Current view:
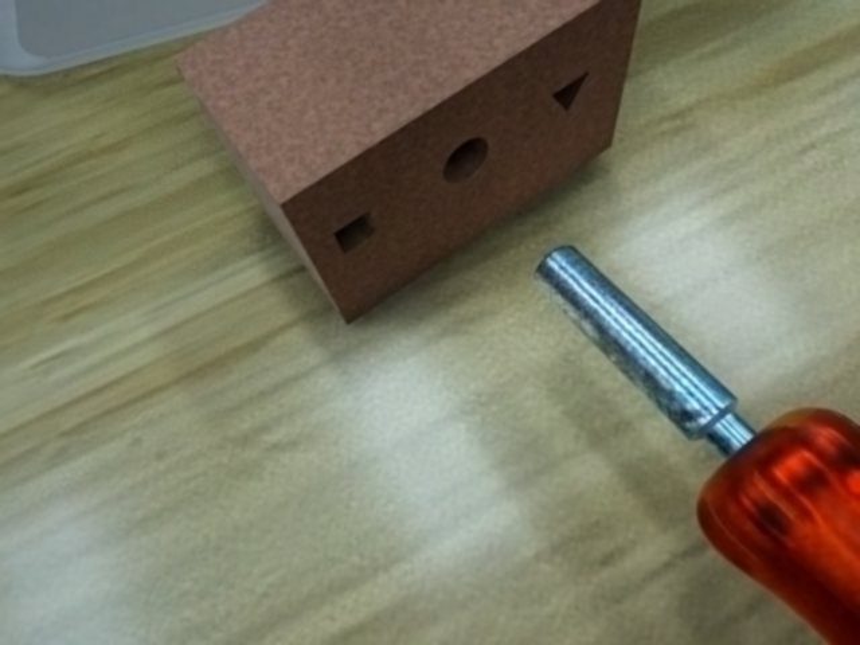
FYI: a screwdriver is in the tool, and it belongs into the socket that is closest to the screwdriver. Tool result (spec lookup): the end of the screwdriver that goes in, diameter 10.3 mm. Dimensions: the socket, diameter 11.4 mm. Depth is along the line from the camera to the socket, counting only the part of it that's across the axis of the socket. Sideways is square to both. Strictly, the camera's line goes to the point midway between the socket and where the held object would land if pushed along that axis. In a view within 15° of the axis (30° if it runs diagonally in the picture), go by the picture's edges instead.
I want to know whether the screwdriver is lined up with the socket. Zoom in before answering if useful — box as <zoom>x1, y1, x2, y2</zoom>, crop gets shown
<zoom>300, 100, 710, 510</zoom>
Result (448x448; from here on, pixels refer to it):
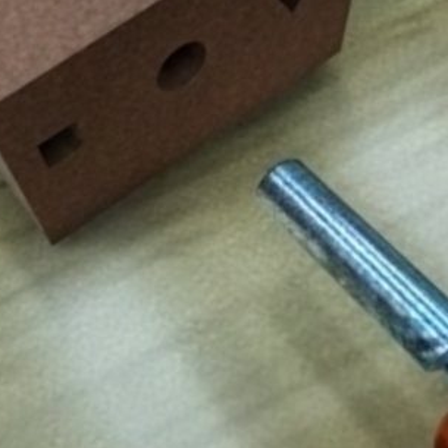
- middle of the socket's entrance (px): [181, 67]
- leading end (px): [276, 180]
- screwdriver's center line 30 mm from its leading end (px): [403, 302]
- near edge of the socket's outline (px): [170, 54]
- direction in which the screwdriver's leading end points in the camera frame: [-0.57, -0.68, 0.47]
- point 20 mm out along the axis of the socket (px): [249, 138]
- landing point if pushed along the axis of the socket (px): [181, 78]
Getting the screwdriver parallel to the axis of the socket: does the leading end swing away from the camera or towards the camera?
towards
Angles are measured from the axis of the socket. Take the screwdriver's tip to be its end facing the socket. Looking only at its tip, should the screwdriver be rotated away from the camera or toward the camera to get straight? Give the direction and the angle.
Toward the camera, 4°
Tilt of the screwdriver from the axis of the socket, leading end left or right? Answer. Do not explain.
left
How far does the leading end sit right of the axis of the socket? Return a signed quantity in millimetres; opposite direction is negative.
-1.5
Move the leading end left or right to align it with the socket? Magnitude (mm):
right, 1.5 mm
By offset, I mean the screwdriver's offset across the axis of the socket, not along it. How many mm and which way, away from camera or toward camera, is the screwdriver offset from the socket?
2.7 mm away from the camera.
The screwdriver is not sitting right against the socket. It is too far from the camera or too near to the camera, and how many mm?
Too far from the camera, by 2.7 mm.
